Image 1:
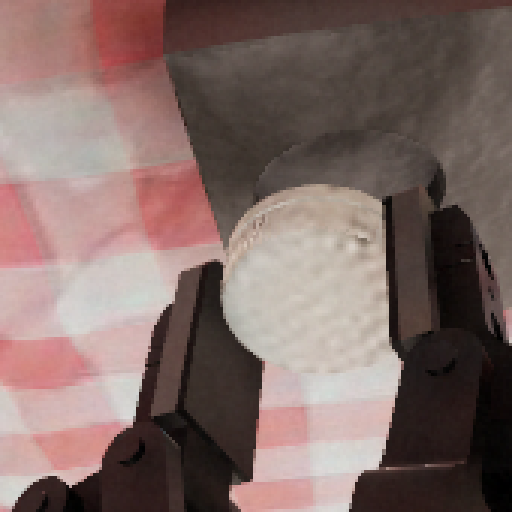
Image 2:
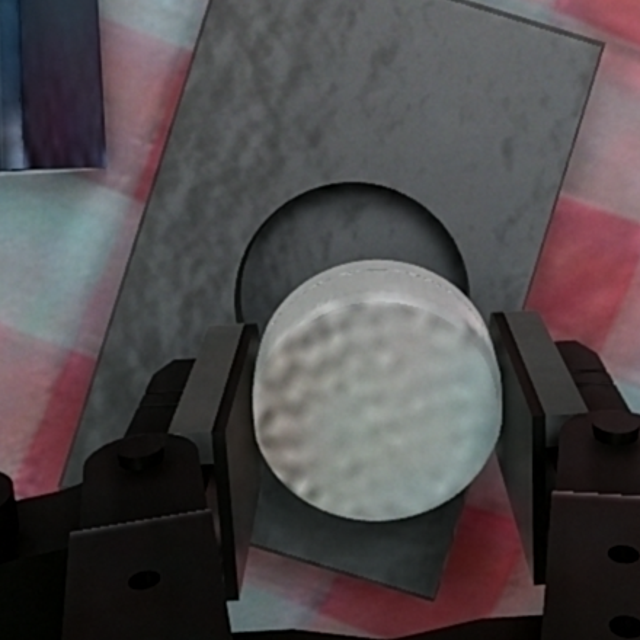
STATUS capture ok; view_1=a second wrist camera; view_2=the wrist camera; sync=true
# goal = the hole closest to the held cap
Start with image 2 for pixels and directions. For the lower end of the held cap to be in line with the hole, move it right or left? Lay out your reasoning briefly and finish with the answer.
Leading end at [376, 371], hole at [352, 299]
Gap along the axis ≈ 20.1 mm
Pushed straight in, it lands at [377, 351]
Its miss has a component of 25.3 px right
Scale that way ≈ 5.9 px/mm
Offset = 25.3 / 5.9 = 4.3 mm
Final answer: Left
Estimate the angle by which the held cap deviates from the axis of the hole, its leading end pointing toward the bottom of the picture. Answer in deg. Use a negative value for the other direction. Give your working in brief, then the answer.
Leading end at [376, 371]
10 mm back along its center line: [377, 402]
If it were straight, that would be at [375, 382]
The difference has a component of 19.7 px toward the bottom of the picture
At about 7.09 px/mm, that's 19.7 / 7.09 = 2.8 mm
Its back end leans asin(2.8 / 10) = 16° that way, so its leading end points toward the top of the picture
Final answer: -16
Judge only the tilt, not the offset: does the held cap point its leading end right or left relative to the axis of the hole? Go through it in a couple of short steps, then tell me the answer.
Leading end at [376, 371]
10 mm back along its center line: [377, 402]
If it were straight, that would be at [375, 382]
The difference has a component of 2.0 px right
At about 7.08 px/mm, that's 2.0 / 7.08 = 0.3 mm
Its back end leans asin(0.3 / 10) = 2° that way, so its leading end points left
Final answer: Left
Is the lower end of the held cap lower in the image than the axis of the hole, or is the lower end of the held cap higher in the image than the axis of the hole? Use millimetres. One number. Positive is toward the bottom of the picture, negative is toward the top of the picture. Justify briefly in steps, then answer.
Leading end at [376, 371], hole at [352, 299]
Gap along the axis ≈ 20.1 mm
Pushed straight in, it lands at [377, 351]
Its miss has a component of 51.5 px toward the bottom of the picture
Scale that way ≈ 5.91 px/mm
Offset = 51.5 / 5.91 = 8.7 mm
Final answer: 8.7
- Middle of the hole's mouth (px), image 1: [349, 197]
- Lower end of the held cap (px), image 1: [323, 261]
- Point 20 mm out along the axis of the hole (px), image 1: [361, 277]
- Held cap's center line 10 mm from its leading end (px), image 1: [321, 298]
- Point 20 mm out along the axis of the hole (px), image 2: [348, 313]
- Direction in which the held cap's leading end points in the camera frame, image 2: [-0.04, -0.27, 0.96]
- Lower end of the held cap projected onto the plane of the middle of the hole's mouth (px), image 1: [313, 179]
